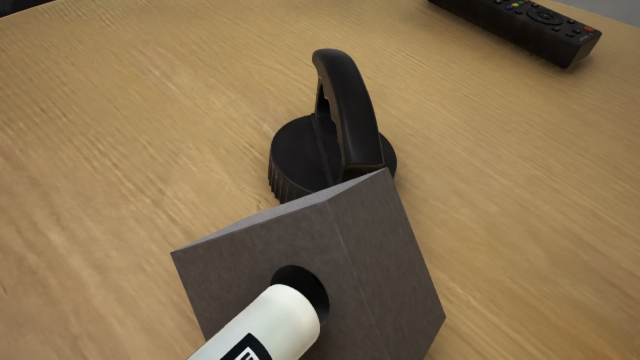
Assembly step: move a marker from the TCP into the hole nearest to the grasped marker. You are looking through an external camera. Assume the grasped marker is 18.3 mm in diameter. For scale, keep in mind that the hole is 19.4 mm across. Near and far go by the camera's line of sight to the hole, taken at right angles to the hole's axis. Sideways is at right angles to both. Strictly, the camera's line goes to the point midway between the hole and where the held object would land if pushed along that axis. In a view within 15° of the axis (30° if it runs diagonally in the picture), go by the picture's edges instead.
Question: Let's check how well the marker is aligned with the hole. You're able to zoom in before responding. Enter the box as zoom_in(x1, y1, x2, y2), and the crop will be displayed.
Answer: zoom_in(230, 210, 380, 360)
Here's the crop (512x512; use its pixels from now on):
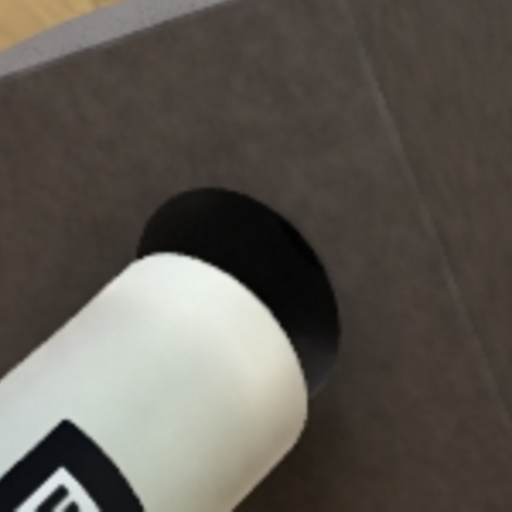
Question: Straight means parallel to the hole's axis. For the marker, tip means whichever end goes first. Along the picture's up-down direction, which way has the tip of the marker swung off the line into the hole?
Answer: Upward
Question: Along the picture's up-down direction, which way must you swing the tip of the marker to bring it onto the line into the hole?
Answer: Downward
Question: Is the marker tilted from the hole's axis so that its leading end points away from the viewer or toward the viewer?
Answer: toward
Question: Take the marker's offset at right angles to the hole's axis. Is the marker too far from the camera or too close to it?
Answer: Too close to the camera, by 0.9 mm.
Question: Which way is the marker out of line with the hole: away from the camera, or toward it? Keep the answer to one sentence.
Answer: It is out of line toward the camera.
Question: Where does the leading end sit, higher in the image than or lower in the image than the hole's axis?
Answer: lower
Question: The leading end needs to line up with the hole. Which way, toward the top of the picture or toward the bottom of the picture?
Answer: up
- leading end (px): [209, 355]
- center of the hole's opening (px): [234, 301]
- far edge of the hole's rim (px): [167, 357]
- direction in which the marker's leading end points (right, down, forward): [0.54, -0.35, 0.77]
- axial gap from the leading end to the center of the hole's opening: 6.9 mm
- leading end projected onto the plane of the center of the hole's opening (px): [256, 315]
